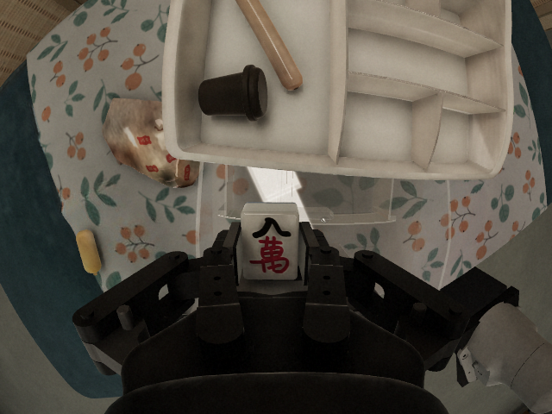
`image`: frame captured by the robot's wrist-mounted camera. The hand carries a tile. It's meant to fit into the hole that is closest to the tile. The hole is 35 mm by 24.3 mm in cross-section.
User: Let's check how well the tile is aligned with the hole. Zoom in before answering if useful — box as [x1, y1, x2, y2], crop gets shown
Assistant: [180, 180, 350, 350]
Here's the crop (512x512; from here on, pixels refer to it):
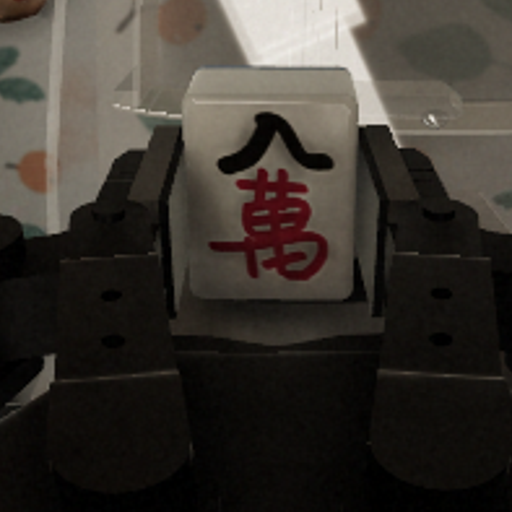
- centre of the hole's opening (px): (326,278)
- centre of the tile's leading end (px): (272,276)
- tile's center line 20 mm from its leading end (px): (272,189)
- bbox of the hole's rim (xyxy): [244, 255, 415, 302]
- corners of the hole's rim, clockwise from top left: (246,255), (397,256), (415,301), (244,302)
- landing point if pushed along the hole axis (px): (272,287)
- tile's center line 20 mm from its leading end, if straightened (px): (274,186)

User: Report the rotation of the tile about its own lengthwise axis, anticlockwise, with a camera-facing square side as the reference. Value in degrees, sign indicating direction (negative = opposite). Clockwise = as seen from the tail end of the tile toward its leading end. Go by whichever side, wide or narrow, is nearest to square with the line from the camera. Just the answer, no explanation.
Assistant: -2

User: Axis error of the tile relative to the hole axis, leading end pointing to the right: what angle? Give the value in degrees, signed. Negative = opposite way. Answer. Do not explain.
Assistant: 1

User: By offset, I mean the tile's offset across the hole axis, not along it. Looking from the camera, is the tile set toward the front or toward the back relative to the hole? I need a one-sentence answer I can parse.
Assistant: It is set toward the front.

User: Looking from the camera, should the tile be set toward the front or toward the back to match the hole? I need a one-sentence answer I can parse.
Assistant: It should be set toward the back.

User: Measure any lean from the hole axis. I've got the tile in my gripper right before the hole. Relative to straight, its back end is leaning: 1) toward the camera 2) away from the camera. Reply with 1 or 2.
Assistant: 1

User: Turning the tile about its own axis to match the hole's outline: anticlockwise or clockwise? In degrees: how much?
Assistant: 2 degrees anticlockwise
